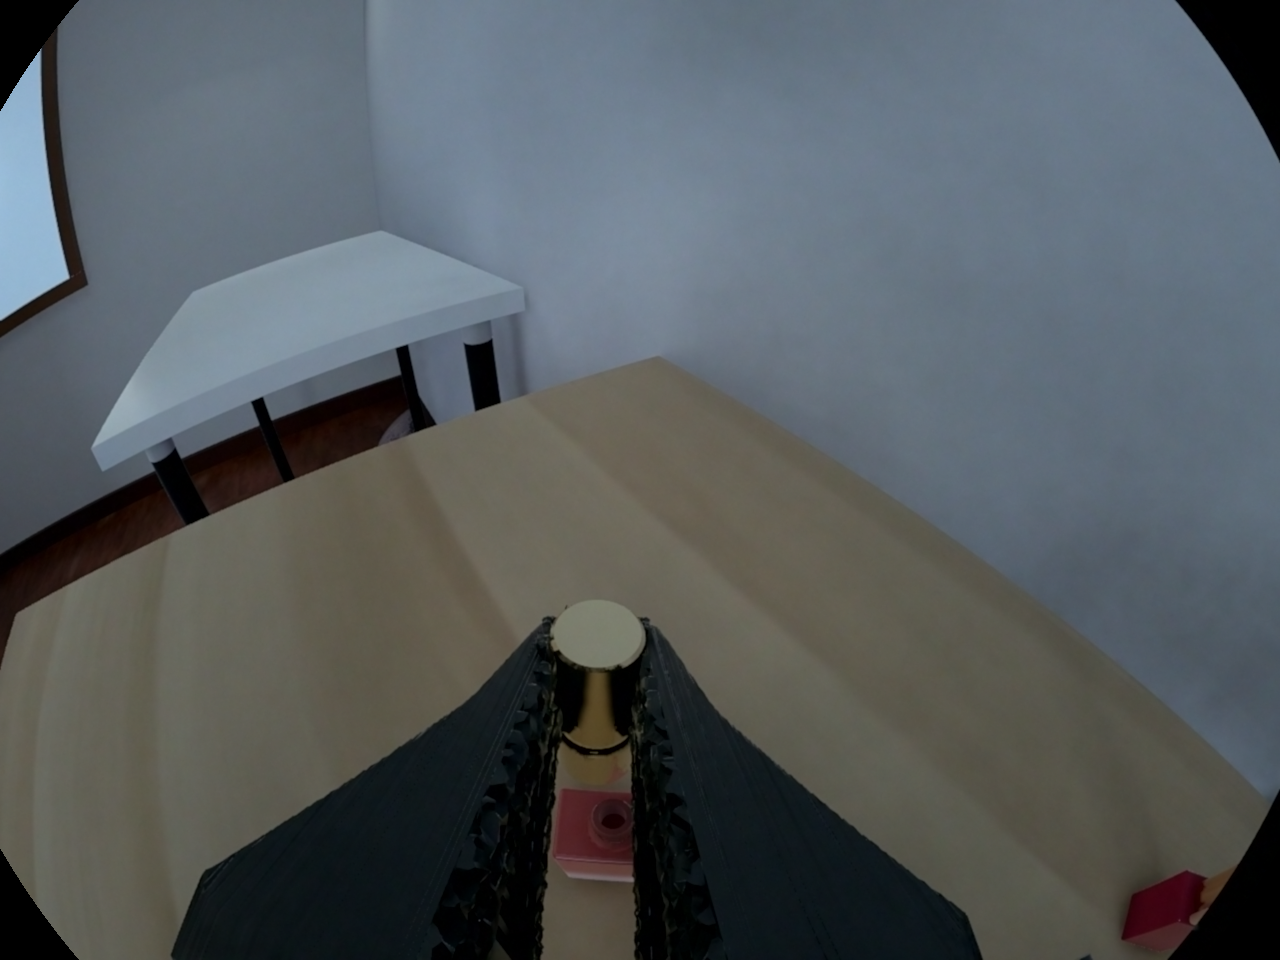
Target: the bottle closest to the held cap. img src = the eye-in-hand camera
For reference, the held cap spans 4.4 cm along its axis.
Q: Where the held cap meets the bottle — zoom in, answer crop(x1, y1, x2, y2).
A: crop(440, 620, 680, 860)
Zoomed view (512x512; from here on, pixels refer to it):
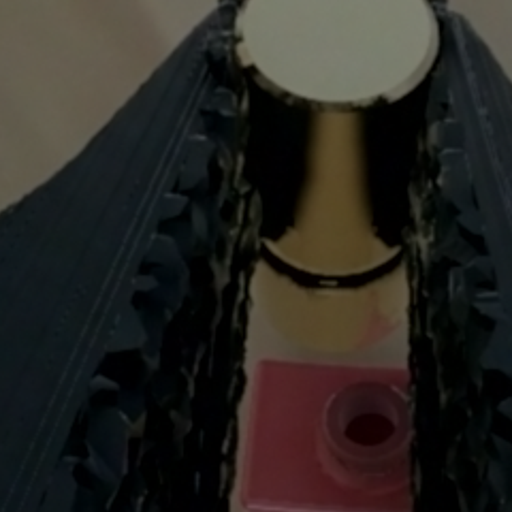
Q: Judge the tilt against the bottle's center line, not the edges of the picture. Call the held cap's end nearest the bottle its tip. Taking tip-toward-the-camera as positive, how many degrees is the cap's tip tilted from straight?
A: 3 degrees
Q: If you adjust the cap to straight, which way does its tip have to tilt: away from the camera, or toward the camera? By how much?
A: Away from the camera, 3 degrees
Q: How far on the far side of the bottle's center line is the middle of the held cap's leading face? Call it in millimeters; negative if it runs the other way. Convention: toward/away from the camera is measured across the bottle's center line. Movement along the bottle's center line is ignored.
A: 10.9
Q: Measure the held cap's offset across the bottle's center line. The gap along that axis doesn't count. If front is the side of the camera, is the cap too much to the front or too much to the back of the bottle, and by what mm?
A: Too much to the back, 10.9 mm.
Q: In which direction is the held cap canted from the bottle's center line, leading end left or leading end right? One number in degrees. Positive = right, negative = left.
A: -4
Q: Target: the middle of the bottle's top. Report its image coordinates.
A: [368, 419]
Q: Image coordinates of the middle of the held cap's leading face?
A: [334, 279]
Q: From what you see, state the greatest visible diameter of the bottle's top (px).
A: 89 px
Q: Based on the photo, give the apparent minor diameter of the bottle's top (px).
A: 80 px
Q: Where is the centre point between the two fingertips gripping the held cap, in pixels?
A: [340, 52]
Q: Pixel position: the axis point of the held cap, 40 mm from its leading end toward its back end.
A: [336, 54]
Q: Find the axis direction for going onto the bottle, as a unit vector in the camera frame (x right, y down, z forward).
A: [-0.01, 0.79, 0.61]
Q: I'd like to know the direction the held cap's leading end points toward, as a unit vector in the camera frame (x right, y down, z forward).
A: [-0.07, 0.83, 0.55]
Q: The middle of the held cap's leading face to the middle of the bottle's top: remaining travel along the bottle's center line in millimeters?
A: Can't tell exactly when looking along the axis: roughly 11 to 26 mm. A side view would help.
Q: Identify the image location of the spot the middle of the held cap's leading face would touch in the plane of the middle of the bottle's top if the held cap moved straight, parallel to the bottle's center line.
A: [344, 338]
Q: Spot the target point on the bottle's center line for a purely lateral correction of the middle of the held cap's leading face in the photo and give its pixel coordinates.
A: [361, 371]
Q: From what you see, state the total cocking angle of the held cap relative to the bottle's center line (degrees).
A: 5°
